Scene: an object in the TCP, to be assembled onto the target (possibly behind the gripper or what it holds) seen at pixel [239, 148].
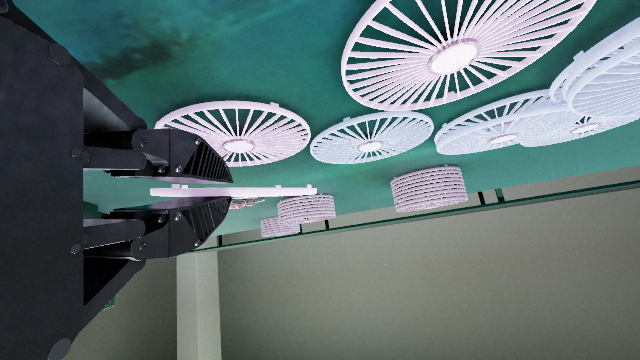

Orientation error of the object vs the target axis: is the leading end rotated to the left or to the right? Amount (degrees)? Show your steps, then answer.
Leading end at (240, 184)
10 mm back along its center line: (240, 195)
If it were straight, that would be at (241, 195)
The difference has a component of 0.8 px to the left
At about 1.13 px/mm, that's 0.8 / 1.13 = 0.7 mm
Its tail end leans asin(0.7 / 10) = 4° that way, so its leading end points to the right
=> 4° right
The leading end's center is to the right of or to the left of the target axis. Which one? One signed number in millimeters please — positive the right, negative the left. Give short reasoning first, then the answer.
Leading end at (240, 184), target at (239, 148)
Gap along the axis ≈ 37.9 mm
Pushed straight on, it lands at (238, 146)
Its miss has a component of 0.8 px to the left
Scale that way ≈ 1.08 px/mm
Offset = 0.8 / 1.08 = 0.7 mm
=> -0.7
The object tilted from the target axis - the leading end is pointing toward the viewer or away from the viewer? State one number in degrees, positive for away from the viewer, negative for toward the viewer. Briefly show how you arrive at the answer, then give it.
If it were straight, the object would be seen about 76° from end-on
It's seen about 90° from end-on
Its tail end leans 90 - 76 = 14° away from the viewer, so its leading end points toward the viewer
=> -14
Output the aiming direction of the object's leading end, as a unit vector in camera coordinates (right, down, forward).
[0.00, -1.00, 0.03]
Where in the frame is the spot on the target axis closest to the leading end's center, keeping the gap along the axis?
(241, 185)
